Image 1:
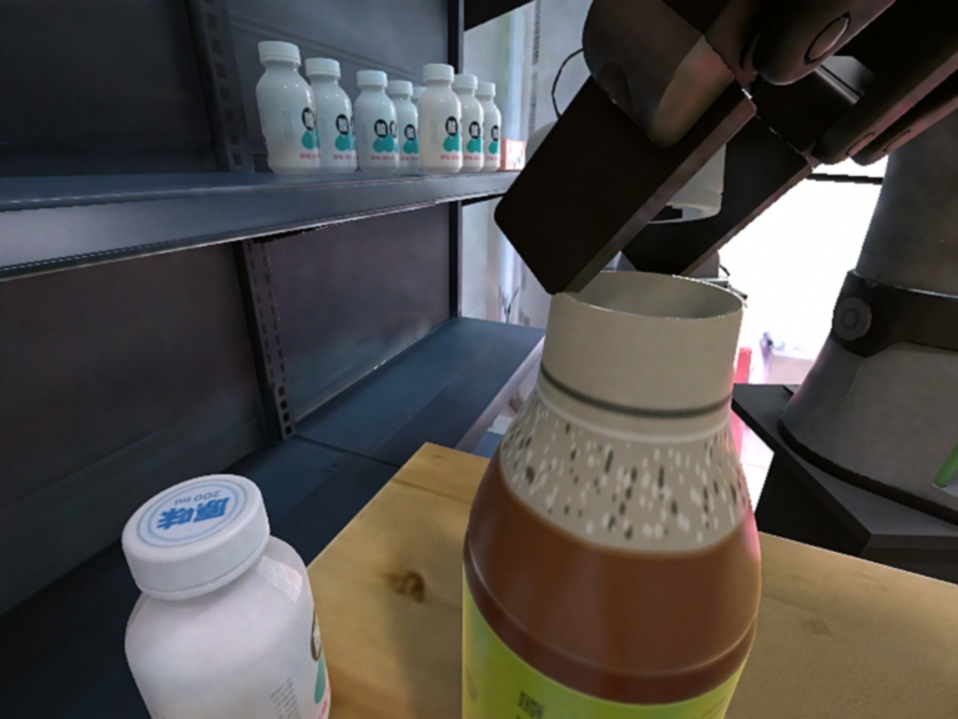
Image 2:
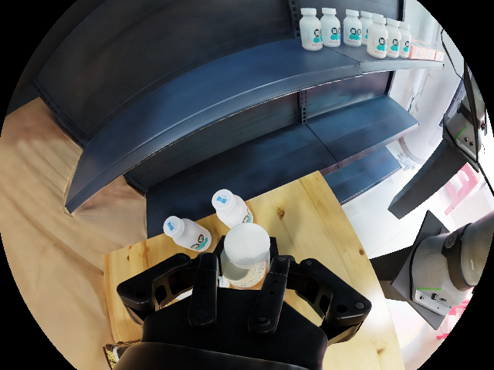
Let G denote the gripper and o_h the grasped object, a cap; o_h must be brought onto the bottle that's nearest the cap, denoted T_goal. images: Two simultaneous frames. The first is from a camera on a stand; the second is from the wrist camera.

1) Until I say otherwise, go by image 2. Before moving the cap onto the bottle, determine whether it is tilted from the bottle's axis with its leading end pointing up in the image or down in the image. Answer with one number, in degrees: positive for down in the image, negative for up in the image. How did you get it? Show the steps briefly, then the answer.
Leading end at (248,248)
10 mm back along its center line: (247,244)
If it were straight, that would be at (245,246)
The difference has a component of 2.4 px up in the image
At about 1.16 px/mm, that's 2.4 / 1.16 = 2.1 mm
Its tail end leans asin(2.1 / 10) = 12° that way, so its leading end points down in the image
=> +12
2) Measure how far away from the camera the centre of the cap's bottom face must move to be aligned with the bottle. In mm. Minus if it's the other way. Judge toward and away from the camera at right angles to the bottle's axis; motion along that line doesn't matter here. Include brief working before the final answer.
Image 2: leading end at (248,248), bottle at (234,265)
Image 1: leading end at (615,217), bottle at (644,291)
Let g be the gap along the axis, d the offset away from image 2's camera, and s the offset downward in image 2
s ≈ -19.1 mm
In image 2 it looks -8.9 mm out along the axis: 0.31 g + 0.94 d + 0.17 s = -8.9
In image 1 it looks 14.5 mm out along the axis: 0.97 g - 0.18 d - 0.16 s = 14.5
Solving: g = 10.1 mm, d = -9.3 mm
=> +9.3
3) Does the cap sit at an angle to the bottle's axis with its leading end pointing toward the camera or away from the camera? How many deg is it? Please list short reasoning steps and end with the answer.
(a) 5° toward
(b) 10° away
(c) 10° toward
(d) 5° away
Leading end at (248,248)
10 mm back along its center line: (247,244)
If it were straight, that would be at (245,246)
The difference has a component of 1.0 px toward the camera
At about 1.14 px/mm, that's 1.0 / 1.14 = 0.9 mm
Its tail end leans asin(0.9 / 10) = 5° that way, so its leading end points away from the camera
=> d
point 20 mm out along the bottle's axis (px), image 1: (665,168)
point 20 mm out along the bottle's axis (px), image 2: (227,263)
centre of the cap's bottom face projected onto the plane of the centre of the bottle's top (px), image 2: (250,249)
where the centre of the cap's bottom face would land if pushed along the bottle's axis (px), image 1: (609,265)
